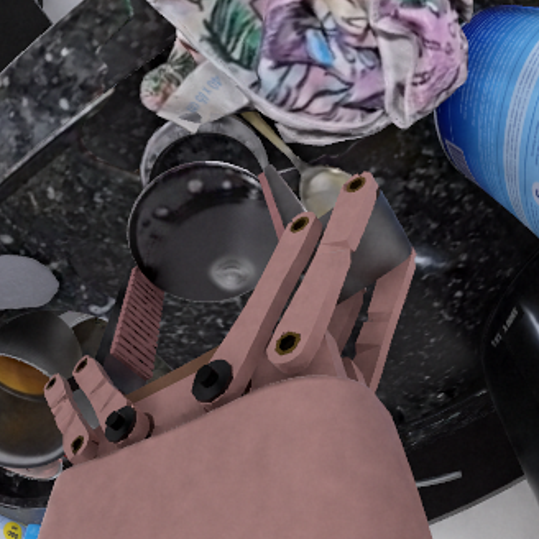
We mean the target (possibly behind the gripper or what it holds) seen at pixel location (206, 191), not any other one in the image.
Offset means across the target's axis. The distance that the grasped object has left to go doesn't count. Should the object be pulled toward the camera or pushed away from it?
pushed

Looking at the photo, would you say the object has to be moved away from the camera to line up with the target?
Yes

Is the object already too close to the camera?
Yes
